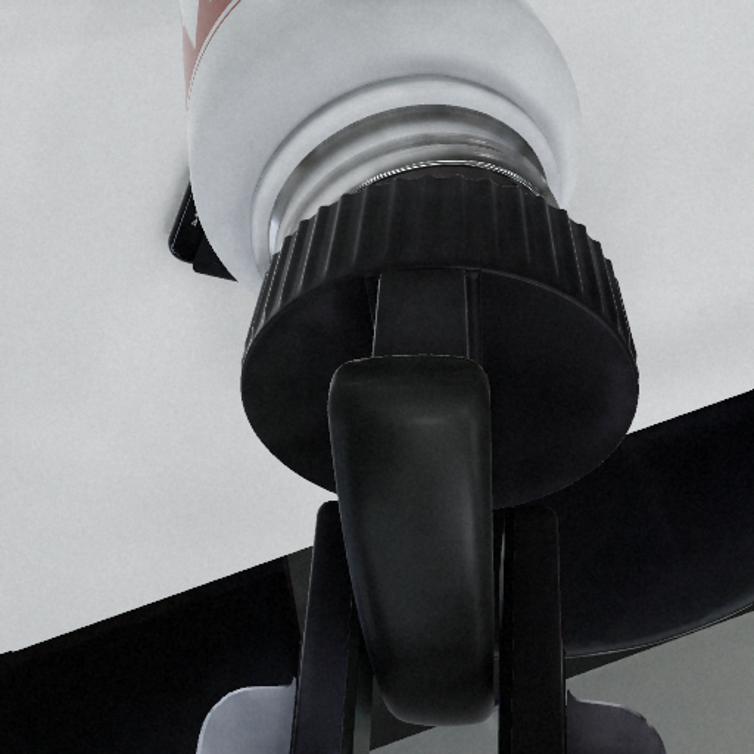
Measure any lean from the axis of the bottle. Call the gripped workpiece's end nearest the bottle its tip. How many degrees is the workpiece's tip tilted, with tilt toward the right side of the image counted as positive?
13.7°

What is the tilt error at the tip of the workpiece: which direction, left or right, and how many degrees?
Right, 13.7°
